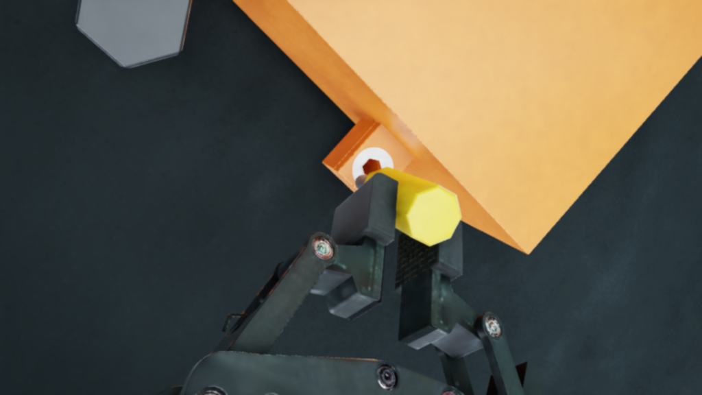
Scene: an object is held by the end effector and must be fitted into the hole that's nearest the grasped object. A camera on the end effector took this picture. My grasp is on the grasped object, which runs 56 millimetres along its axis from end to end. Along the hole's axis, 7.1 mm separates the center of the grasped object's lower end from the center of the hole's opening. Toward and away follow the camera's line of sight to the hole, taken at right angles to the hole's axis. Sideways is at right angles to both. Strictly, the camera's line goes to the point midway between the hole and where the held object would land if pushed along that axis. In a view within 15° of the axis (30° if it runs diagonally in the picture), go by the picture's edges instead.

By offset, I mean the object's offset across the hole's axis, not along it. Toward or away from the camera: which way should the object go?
Away from the camera
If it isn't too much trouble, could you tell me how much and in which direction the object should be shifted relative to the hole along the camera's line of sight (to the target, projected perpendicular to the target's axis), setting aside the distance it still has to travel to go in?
5.5 mm away from the camera
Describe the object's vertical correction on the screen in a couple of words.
Move it up
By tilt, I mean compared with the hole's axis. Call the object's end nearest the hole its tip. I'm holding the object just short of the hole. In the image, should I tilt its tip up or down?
Up
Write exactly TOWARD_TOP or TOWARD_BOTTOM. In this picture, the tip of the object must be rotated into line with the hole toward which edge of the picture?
TOWARD_TOP
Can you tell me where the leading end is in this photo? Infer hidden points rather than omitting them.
(358, 180)
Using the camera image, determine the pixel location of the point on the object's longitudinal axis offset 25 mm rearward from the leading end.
(386, 193)
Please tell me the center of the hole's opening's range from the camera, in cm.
19.6 cm
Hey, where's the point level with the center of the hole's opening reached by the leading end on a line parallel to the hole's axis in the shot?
(351, 176)
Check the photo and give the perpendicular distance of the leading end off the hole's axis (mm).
7.9 mm
